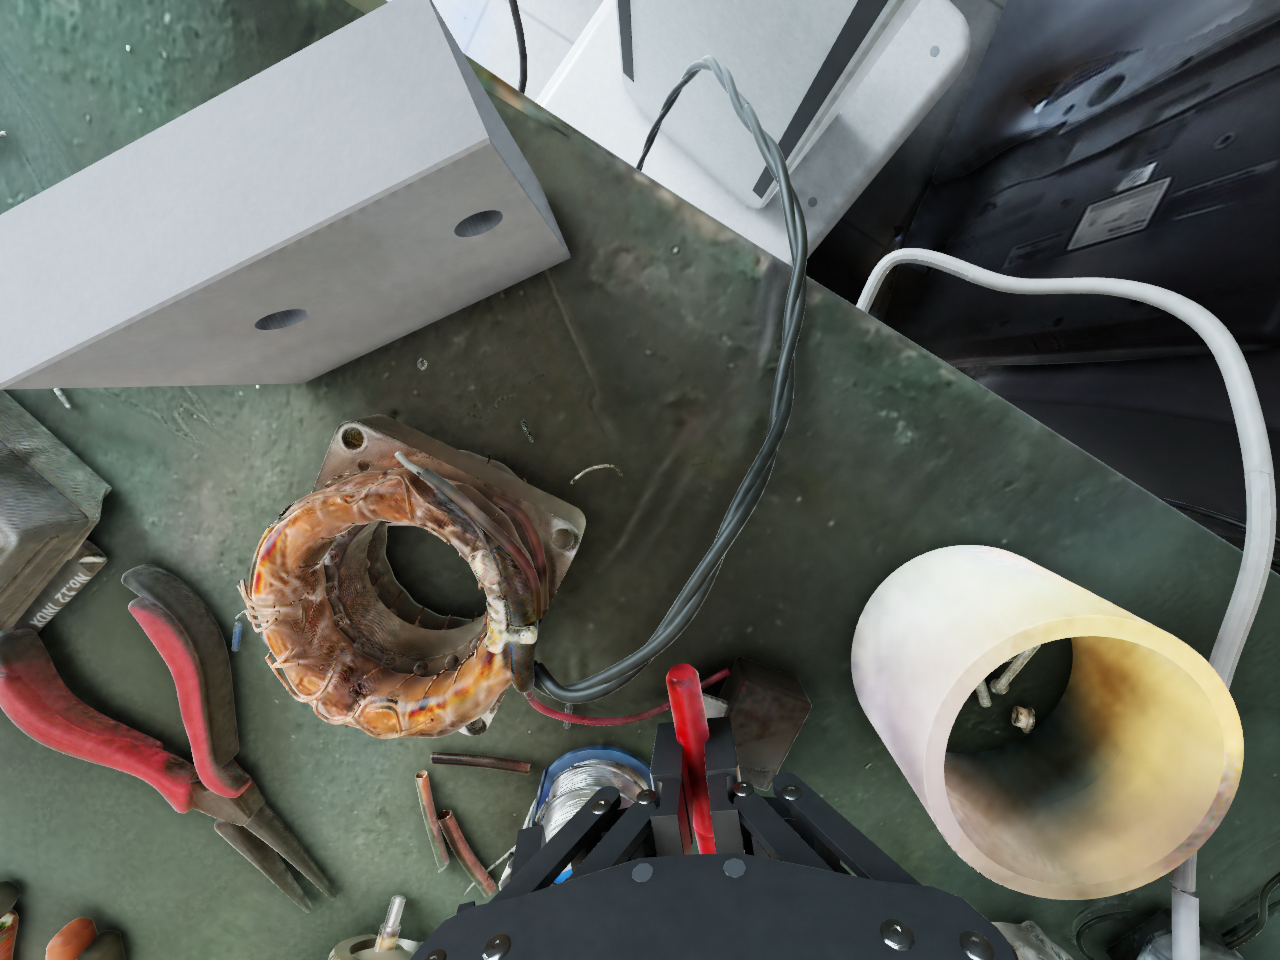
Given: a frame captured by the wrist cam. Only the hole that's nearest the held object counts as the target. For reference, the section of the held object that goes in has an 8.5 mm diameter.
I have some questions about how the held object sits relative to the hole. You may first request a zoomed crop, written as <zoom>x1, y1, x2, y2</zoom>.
<zoom>110, 110, 880, 880</zoom>
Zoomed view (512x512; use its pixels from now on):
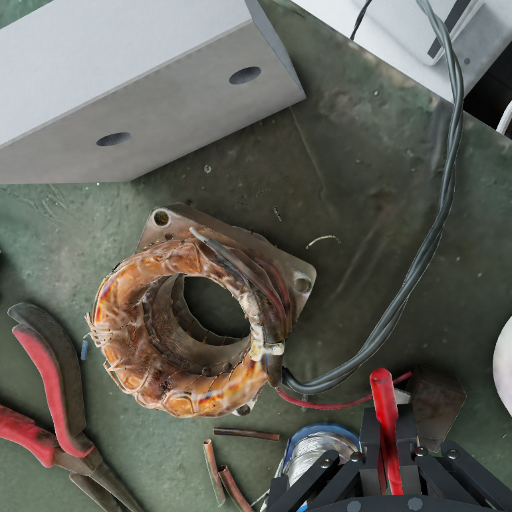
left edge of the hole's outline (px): x=229, y=82
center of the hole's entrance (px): x=245, y=75
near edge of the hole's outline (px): x=242, y=69
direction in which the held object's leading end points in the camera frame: [-0.19, -0.95, -0.24]
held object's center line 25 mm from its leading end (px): x=390, y=428
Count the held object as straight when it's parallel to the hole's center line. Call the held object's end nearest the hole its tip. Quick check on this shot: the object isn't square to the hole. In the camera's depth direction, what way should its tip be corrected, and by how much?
Away from the camera, 5°
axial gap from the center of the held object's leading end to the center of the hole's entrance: 112.2 mm
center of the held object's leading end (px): x=379, y=373
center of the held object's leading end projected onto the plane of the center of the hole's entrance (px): x=245, y=75
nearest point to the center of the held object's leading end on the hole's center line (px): x=379, y=373
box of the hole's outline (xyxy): [228, 66, 261, 84]
